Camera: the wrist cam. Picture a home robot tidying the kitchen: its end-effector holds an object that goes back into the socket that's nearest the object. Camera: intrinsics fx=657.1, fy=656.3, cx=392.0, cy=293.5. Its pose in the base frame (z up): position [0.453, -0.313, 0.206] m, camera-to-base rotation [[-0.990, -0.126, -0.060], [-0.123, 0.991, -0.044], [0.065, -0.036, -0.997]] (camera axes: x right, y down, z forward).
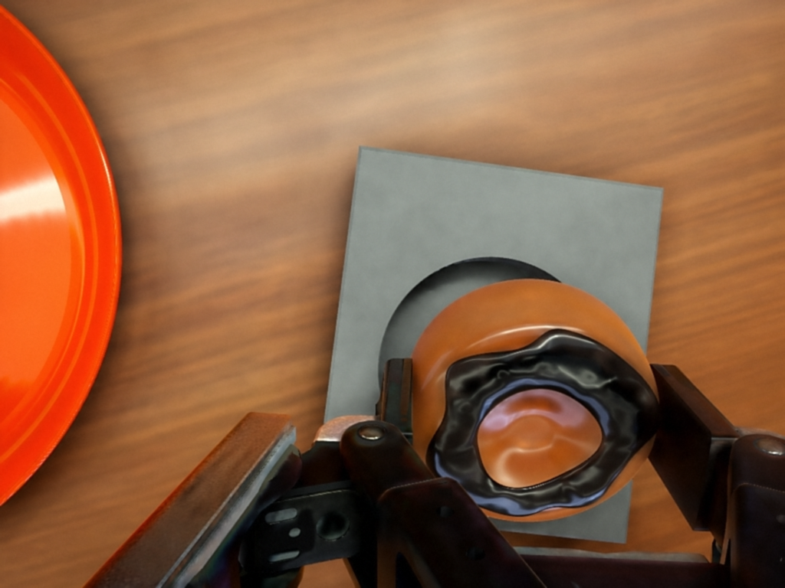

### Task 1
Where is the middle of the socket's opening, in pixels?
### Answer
(492, 370)
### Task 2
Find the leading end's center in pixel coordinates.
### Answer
(520, 376)
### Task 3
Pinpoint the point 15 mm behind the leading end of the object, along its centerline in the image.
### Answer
(528, 411)
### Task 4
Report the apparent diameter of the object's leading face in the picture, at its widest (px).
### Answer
225 px
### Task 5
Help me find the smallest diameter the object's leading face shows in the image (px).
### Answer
185 px
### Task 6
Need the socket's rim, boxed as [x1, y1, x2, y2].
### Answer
[378, 257, 602, 484]
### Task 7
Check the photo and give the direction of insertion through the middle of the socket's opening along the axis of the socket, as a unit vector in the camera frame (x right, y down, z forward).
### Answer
[-0.07, 0.04, 1.00]
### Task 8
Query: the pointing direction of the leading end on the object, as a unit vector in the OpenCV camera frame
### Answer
[0.04, -0.44, 0.90]
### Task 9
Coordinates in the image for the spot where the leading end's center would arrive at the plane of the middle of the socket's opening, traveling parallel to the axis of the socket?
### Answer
(506, 371)
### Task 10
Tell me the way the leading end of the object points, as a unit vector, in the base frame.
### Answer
[-0.04, -0.48, -0.87]
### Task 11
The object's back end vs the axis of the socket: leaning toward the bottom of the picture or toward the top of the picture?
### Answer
down
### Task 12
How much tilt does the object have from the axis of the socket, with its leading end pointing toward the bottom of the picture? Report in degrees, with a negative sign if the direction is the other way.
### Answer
-28
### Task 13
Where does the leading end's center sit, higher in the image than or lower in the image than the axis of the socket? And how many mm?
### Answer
lower, 0.4 mm
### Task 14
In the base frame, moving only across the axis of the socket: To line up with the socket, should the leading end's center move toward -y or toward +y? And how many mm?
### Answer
+y, 0.1 mm
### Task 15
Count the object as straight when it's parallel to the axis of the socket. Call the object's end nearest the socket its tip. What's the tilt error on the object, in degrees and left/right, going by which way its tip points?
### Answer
6° right
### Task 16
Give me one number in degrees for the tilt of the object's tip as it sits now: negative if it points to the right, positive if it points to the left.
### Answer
-6°
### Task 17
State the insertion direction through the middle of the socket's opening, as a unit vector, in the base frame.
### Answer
[0.00, 0.00, -1.00]
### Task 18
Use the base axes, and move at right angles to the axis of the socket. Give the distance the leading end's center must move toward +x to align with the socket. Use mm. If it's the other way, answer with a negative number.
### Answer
4.1
